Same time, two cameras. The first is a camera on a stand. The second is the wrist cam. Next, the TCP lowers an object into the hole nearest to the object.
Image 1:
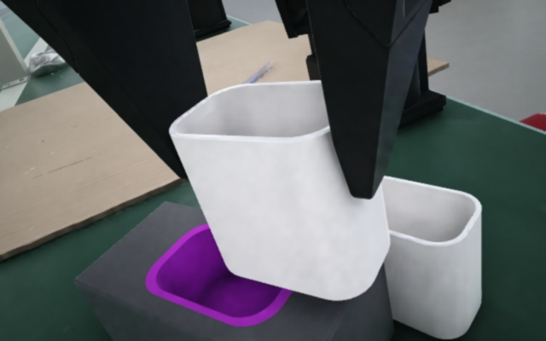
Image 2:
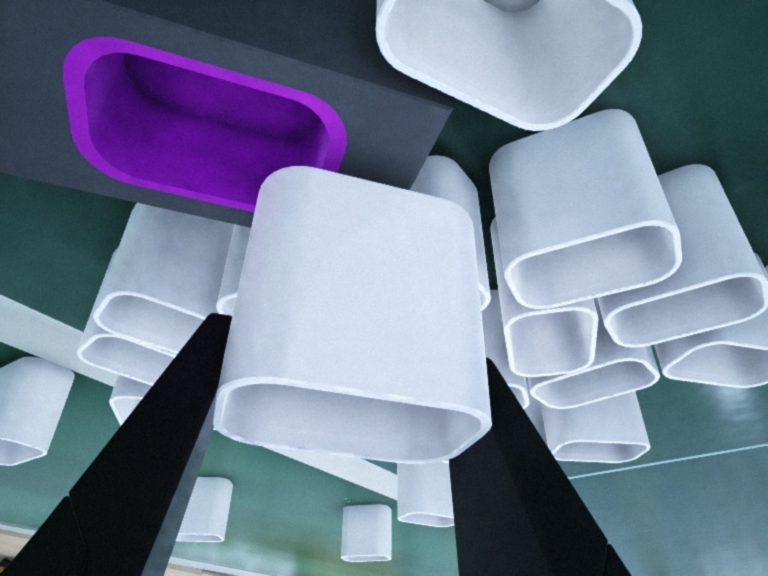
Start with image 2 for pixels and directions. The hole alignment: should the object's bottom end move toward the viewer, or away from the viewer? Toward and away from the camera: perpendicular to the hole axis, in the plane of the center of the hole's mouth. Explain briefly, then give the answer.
Image 2: leading end at [362, 228], hole at [210, 142]
Image 1: leading end at [304, 250], hole at [225, 266]
Let g be the gap along the axis, d the offset away from image 2's camera, and s the offset to the right in image 2
s ≈ 32.6 mm
In image 2 it looks 6.4 mm out along the axis: 0.68 g + 0.72 d - 0.14 s = 6.4
In image 1 it looks -4.7 mm out along the axis: 0.77 g - 0.42 d - 0.48 s = -4.7
Solving: g = 14.9 mm, d = 1.2 mm
Answer: toward
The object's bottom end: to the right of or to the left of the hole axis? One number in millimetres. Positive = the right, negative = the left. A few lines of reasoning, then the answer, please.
Leading end at [362, 228], hole at [210, 142]
Gap along the axis ≈ 14.8 mm
Pushed straight in, it lands at [364, 177]
Its miss has a component of 158.0 px to the right
Scale that way ≈ 4.85 px/mm
Offset = 158.0 / 4.85 = 32.6 mm
Answer: 32.6
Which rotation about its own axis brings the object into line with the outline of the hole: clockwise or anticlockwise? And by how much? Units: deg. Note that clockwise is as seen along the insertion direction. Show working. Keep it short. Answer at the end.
Across its leading end, its midline runs from [256, 205] to [459, 249]
Matched to the hole, that would run from [257, 203] to [458, 251]
So it's rolled about 2° anticlockwise
Answer: 2 degrees clockwise
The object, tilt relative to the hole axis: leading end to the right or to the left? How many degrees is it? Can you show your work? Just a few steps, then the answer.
Leading end at [362, 228]
30 mm back along its center line: [354, 361]
If it were straight, that would be at [356, 360]
The difference has a component of 2.3 px to the left
At about 5.77 px/mm, that's 2.3 / 5.77 = 0.4 mm
Its rear end leans asin(0.4 / 30) = 1° that way, so its leading end points to the right
Answer: 1 degree right
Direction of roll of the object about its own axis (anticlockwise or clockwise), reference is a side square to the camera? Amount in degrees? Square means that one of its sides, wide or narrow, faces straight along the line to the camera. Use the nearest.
13 degrees clockwise
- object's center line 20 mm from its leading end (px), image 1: [286, 189]
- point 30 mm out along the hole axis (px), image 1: [194, 191]
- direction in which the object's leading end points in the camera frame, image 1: [0.25, 0.83, 0.49]
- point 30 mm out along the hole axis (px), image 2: [177, 257]
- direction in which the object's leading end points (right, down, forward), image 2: [0.02, -0.82, 0.58]
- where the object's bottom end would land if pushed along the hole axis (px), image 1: [315, 289]
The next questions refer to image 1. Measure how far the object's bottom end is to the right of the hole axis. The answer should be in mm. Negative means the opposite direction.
23.1
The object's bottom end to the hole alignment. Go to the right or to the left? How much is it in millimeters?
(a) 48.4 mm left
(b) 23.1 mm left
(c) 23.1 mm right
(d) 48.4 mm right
b
